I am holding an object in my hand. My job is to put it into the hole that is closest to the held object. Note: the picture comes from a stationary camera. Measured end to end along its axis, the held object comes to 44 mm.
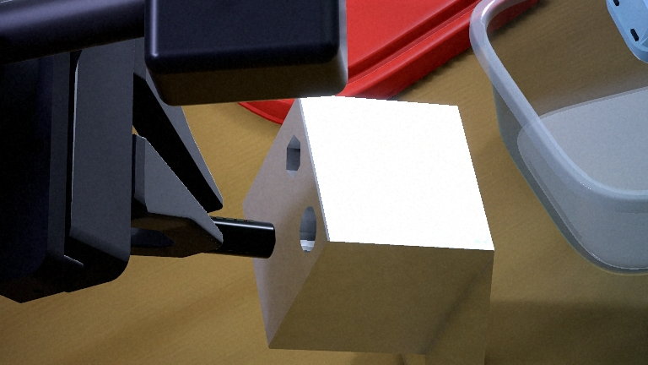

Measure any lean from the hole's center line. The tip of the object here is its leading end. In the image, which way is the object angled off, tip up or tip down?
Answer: Tip down
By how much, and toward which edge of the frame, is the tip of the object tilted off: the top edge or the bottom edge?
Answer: 2.2° toward the bottom edge
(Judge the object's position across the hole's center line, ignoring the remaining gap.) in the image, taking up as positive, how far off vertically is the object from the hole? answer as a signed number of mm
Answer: -3.8 mm
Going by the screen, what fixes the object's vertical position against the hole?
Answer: Bring it higher
